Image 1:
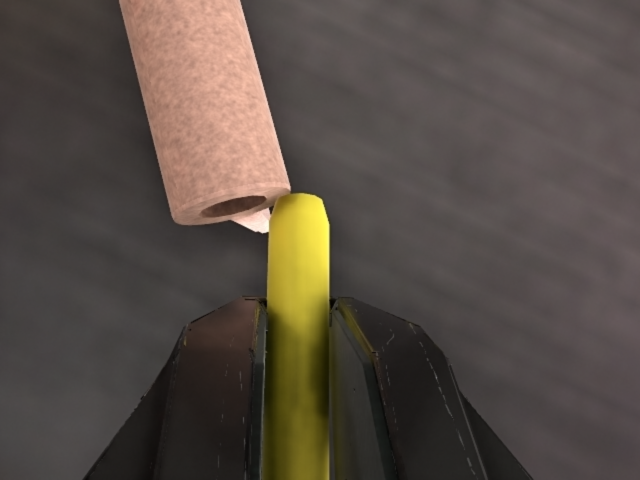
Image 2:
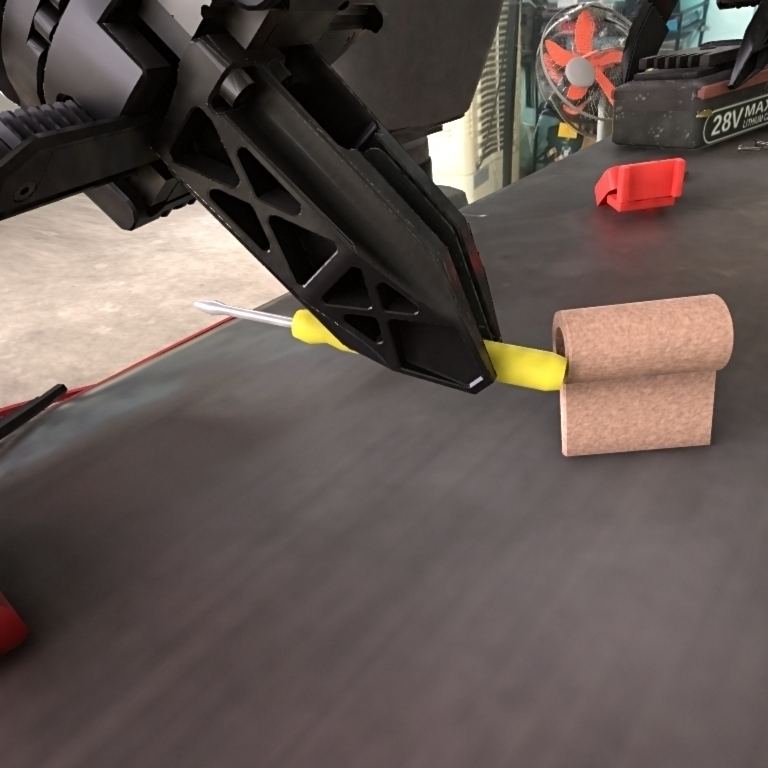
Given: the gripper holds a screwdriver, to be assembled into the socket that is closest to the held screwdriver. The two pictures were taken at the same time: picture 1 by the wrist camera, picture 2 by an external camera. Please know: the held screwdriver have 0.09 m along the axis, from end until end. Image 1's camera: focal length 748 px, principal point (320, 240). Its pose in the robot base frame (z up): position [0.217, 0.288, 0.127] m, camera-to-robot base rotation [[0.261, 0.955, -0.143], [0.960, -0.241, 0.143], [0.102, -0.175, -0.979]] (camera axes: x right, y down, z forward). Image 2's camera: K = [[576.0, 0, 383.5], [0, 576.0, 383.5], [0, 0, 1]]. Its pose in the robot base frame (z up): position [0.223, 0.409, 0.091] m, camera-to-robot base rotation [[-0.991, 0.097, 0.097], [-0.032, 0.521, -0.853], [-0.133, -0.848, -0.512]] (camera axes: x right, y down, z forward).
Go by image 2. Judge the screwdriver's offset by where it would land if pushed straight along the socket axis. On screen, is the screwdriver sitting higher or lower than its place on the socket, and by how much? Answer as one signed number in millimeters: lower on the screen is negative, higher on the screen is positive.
-6 mm

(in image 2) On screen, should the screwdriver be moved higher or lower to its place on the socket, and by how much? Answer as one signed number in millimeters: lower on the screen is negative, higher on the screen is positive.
+6 mm

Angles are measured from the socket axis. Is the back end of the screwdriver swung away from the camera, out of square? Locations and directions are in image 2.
Yes

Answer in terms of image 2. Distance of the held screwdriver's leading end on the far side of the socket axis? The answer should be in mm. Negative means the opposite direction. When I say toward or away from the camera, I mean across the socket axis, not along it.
-7

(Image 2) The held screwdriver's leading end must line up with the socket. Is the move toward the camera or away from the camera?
Away

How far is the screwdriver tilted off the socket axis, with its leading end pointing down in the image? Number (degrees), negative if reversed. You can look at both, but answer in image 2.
17
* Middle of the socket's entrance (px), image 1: (233, 206)
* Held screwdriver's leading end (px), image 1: (299, 202)
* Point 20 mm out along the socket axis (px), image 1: (269, 349)
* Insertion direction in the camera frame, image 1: [-0.26, -0.95, 0.14]
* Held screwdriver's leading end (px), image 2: (563, 374)
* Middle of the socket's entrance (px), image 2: (560, 347)
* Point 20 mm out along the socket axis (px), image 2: (470, 356)
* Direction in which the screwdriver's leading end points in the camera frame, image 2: [0.95, 0.20, -0.24]
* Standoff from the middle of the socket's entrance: 1 mm
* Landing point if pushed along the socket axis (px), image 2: (569, 373)
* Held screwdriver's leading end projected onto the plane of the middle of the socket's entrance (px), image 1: (297, 193)

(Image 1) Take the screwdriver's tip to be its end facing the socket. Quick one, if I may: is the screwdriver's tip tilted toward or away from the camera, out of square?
Away

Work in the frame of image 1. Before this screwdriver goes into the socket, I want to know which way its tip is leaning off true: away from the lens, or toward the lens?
Away from the lens

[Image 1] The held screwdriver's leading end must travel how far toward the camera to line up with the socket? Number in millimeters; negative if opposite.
2

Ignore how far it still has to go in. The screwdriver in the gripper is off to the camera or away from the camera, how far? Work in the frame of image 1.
Away from the camera, 2 mm.

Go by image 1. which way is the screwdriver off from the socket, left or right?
right

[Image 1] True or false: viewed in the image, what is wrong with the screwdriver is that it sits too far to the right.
True
